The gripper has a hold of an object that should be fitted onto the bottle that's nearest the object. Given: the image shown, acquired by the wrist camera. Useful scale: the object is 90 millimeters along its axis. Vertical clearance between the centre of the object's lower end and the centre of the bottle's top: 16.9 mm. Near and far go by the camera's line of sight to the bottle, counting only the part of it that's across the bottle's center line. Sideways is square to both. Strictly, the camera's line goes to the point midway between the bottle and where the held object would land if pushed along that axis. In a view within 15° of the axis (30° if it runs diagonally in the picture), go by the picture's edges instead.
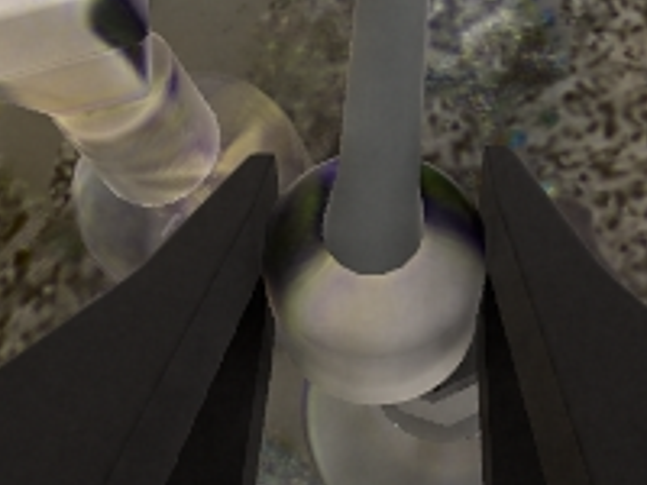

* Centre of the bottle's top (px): [431, 333]
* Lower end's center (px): [376, 309]
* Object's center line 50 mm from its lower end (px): [367, 85]
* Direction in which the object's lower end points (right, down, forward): [0.02, 0.53, 0.85]
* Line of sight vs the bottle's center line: 20°
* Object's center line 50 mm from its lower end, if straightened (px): [262, 102]
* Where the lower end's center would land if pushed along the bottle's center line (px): [399, 349]
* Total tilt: 10°
